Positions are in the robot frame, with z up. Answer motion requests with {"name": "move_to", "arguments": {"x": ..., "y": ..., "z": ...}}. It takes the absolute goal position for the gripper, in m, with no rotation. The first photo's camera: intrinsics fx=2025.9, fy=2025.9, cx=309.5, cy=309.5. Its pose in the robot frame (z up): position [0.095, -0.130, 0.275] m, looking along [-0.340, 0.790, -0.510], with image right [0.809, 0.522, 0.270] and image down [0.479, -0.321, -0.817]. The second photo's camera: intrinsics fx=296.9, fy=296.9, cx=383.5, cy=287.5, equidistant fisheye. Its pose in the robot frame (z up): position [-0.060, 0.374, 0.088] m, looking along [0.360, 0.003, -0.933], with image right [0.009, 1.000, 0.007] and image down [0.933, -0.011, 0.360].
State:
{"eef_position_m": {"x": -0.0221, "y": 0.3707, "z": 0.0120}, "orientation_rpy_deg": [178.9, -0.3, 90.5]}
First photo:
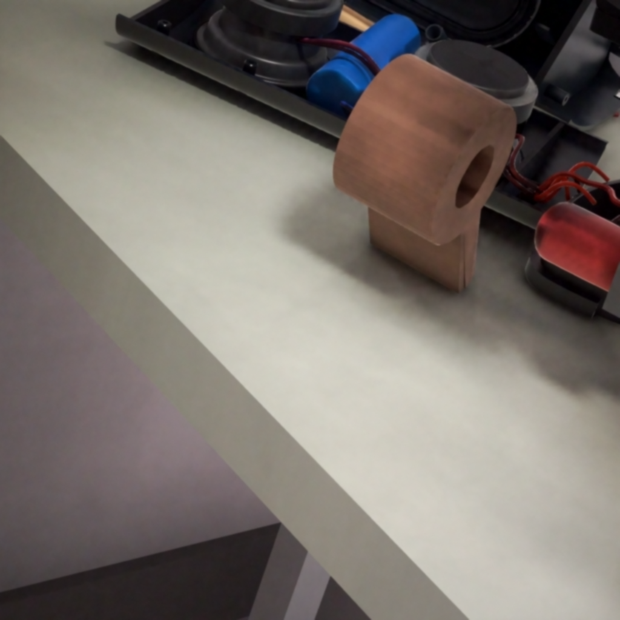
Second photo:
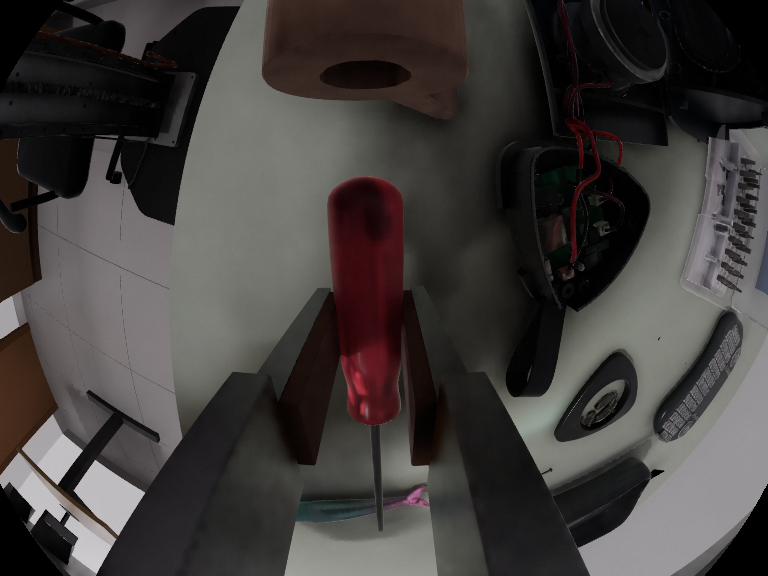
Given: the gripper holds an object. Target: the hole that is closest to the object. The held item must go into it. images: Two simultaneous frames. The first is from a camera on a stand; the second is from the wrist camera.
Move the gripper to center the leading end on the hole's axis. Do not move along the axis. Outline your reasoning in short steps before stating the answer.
Now at {"x": -0.0221, "y": 0.3707, "z": 0.0120}
Move by {"x": 0.0000, "y": 0.0005, "z": 0.0022}
x: -0.0221 + 0.0000 = -0.0221
y: 0.3707 + 0.0005 = 0.3712
z: 0.0120 + 0.0022 = 0.0142
Final answer: {"name": "move_to", "arguments": {"x": -0.0221, "y": 0.3712, "z": 0.0142}}

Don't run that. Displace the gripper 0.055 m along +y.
{"name": "move_to", "arguments": {"x": -0.0221, "y": 0.4257, "z": 0.0120}}

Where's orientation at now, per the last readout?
[178.9, -0.3, 90.5]
